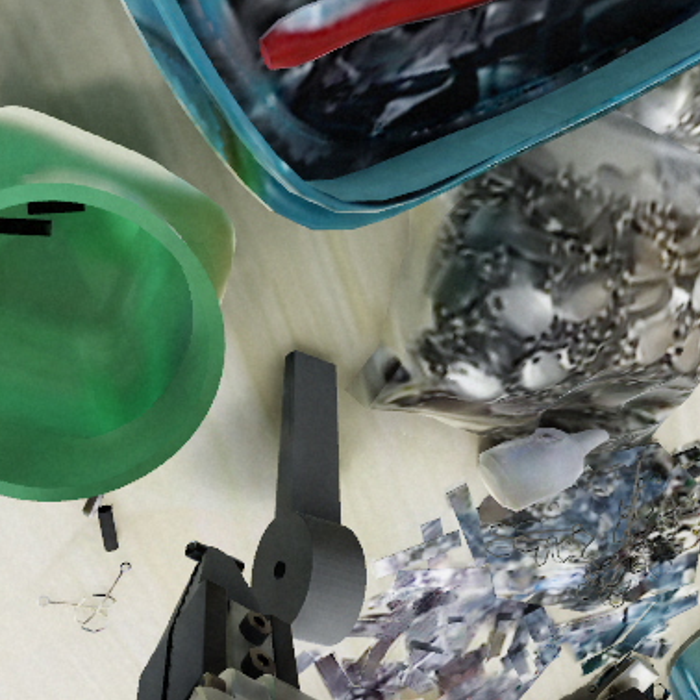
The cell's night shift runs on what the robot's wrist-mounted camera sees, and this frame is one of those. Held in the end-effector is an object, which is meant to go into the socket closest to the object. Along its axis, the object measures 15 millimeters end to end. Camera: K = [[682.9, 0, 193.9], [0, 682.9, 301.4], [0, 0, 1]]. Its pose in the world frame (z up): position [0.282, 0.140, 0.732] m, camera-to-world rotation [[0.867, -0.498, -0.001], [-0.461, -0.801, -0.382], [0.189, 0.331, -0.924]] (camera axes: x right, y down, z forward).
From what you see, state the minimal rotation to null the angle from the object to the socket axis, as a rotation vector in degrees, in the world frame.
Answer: [1, 1, 8]
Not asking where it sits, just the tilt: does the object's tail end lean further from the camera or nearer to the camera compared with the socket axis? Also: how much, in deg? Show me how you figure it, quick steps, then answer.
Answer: If it were straight, the object would be seen about 63° from end-on
It's seen about 60° from end-on
Its tail end leans 63 - 60 = 3° nearer to the camera, so its leading end points further from the camera
Answer: 3 deg nearer
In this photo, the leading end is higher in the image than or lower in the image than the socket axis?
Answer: lower
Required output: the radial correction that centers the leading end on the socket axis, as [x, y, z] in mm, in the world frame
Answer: [-2.1, -1.6, -7.8]
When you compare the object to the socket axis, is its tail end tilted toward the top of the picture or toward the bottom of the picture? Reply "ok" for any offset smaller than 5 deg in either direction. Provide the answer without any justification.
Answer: up
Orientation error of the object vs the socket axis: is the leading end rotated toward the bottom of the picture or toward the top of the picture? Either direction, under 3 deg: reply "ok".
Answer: down
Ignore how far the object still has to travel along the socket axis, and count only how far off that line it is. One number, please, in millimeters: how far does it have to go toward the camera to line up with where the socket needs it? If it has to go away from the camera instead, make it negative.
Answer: -7.9 mm
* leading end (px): (238, 569)
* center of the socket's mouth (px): (279, 570)
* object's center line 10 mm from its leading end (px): (206, 555)
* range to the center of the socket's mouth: 20.3 cm
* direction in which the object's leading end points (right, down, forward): [0.83, 0.46, 0.30]
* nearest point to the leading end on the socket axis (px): (227, 556)
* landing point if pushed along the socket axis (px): (293, 582)
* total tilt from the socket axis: 8 deg
